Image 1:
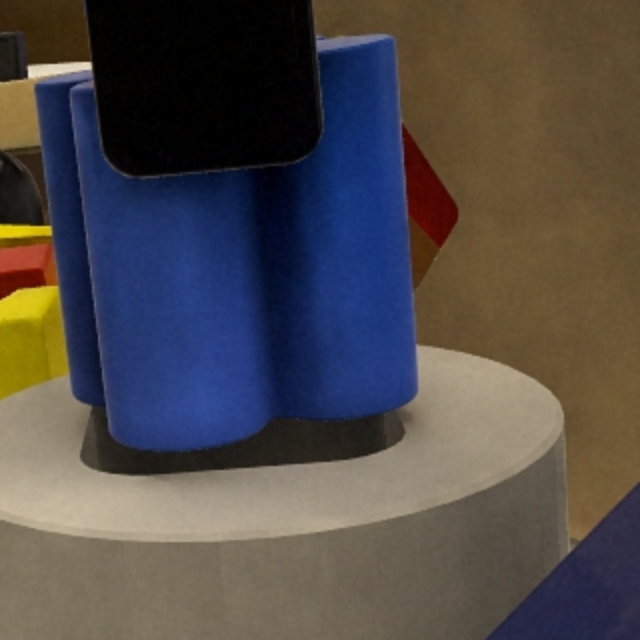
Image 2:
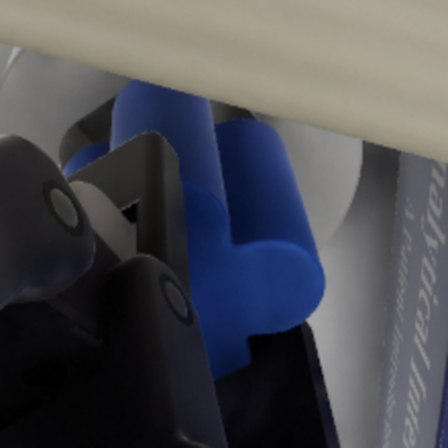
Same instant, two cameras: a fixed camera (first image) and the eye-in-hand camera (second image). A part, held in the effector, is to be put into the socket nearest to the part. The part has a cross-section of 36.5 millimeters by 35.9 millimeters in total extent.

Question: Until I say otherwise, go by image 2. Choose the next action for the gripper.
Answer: Twist the part 19 degrees clockwise, as seen from its tail end. Then slide it straight in.
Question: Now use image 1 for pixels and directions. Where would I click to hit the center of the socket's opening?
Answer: (236, 418)
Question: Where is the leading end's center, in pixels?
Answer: (236, 391)
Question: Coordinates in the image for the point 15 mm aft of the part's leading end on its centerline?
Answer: (224, 272)
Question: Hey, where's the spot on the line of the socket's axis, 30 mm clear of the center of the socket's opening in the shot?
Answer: (211, 175)
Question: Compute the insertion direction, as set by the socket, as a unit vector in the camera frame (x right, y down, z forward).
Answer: [0.14, 0.96, 0.23]
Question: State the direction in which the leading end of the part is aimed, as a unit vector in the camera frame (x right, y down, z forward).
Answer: [0.14, 0.96, 0.24]
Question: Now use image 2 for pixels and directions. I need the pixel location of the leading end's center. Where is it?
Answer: (173, 170)
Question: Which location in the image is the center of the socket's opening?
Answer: (172, 164)
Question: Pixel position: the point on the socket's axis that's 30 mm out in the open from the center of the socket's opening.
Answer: (175, 250)
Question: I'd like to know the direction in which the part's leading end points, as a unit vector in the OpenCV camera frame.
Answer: [0.01, -0.48, 0.88]
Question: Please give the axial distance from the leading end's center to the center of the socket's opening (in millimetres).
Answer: 3
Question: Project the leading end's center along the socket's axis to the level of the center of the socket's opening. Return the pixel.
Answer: (172, 162)
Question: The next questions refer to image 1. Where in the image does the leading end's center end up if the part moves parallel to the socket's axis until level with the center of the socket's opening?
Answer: (238, 417)
